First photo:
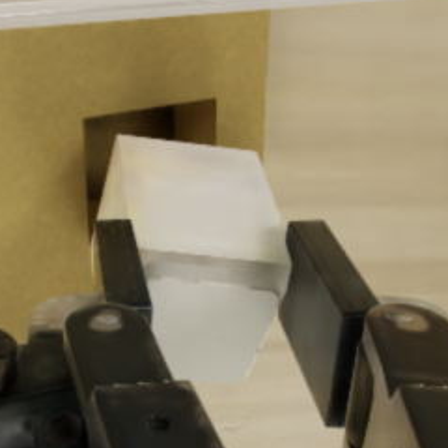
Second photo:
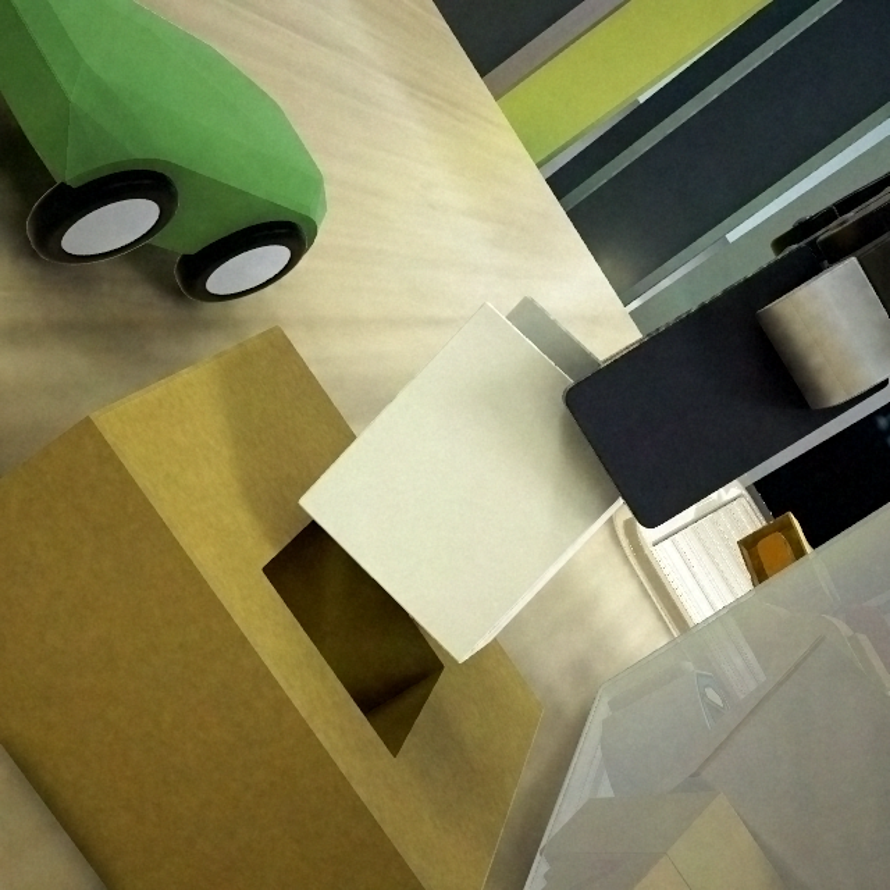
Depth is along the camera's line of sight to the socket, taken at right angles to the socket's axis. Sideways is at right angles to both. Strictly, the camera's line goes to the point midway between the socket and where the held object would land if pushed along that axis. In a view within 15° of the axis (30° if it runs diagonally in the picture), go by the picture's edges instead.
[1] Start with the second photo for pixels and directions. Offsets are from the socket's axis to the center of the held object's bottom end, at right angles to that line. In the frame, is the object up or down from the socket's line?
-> It's up from the line in the frame.
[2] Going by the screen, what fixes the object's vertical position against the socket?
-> Bring it lower
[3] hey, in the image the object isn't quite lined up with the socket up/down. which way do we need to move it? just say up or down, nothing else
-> down
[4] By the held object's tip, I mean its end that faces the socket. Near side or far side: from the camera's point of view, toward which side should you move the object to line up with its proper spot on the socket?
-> Far side
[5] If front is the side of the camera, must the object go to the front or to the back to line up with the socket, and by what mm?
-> To the back, 1.2 mm.
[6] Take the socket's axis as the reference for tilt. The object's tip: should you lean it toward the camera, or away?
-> away
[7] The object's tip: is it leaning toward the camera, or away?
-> toward
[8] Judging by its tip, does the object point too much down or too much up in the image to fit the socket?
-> down
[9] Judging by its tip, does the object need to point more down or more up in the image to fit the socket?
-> up
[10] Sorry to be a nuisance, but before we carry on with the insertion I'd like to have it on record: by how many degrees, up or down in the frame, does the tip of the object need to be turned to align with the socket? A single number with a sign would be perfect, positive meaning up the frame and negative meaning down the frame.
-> +15°
